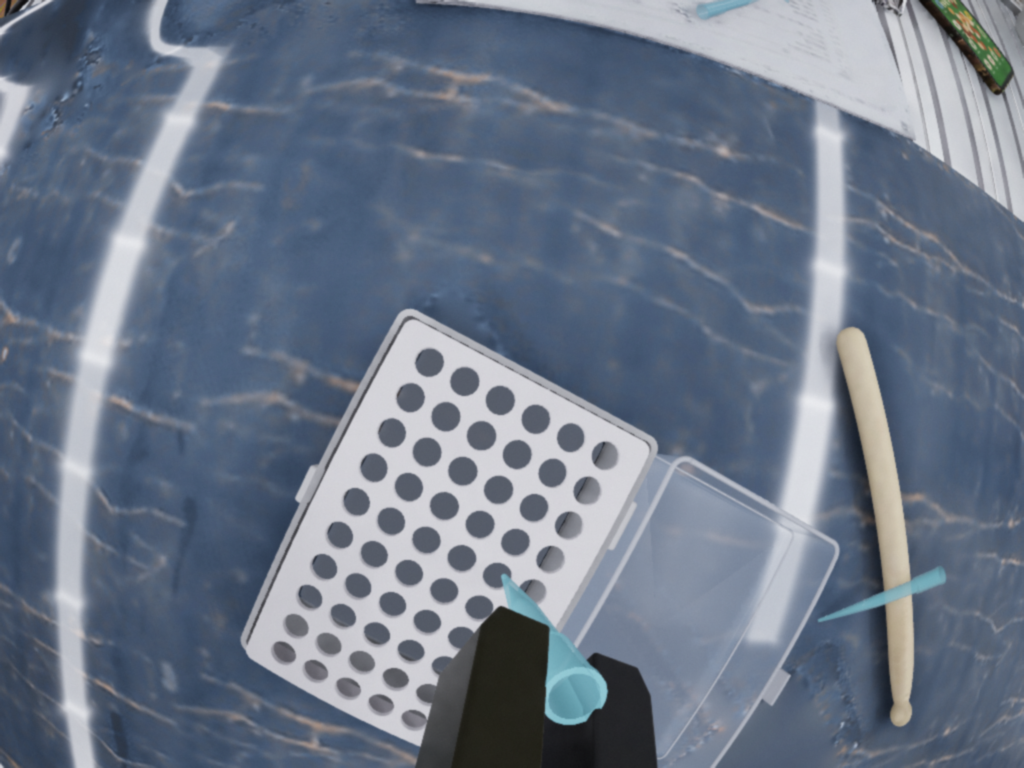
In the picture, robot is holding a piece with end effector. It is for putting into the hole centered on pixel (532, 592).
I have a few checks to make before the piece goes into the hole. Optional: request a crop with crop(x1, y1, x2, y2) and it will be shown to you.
crop(410, 510, 560, 660)
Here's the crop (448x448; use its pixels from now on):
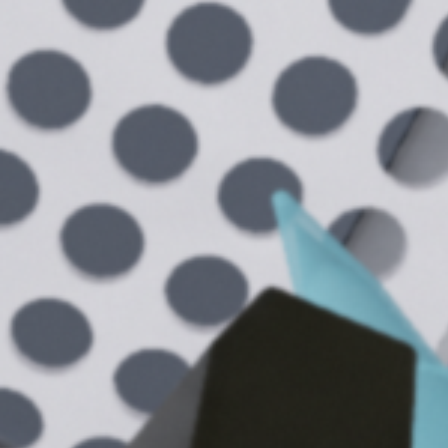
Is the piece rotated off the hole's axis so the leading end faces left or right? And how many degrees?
Left, 5 degrees
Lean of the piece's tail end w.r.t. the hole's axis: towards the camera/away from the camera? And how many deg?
Towards, 1 degree
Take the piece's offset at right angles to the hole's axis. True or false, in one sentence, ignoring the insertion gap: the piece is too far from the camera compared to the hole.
False, it is not too far from the camera.
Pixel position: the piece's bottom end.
(281, 198)
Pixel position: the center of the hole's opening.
(365, 247)
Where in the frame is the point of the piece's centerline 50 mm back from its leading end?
(404, 406)
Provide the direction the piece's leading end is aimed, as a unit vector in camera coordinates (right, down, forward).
[-0.15, 0.12, 0.98]
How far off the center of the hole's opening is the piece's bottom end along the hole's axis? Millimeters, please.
2 mm
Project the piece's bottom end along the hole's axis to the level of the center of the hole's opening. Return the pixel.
(280, 193)
